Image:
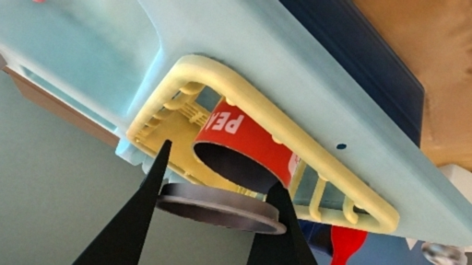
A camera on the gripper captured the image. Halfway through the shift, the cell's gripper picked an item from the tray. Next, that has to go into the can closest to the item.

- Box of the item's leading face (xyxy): [163, 182, 279, 216]
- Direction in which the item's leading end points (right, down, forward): [0.20, -0.88, 0.42]
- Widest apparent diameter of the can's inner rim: 100 px
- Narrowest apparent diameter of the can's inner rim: 29 px
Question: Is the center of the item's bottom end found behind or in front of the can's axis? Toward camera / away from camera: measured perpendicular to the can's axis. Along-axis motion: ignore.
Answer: In front
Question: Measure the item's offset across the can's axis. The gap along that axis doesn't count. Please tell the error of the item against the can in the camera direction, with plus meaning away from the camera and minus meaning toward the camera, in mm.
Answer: -18 mm
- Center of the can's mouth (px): [237, 170]
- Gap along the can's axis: 24 mm
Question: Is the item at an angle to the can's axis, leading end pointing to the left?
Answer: Yes
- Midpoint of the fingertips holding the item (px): [227, 168]
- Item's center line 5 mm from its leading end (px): [218, 211]
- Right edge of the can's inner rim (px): [282, 193]
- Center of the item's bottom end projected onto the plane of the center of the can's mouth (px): [241, 161]
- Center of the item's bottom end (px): [220, 201]
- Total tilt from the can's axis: 15°
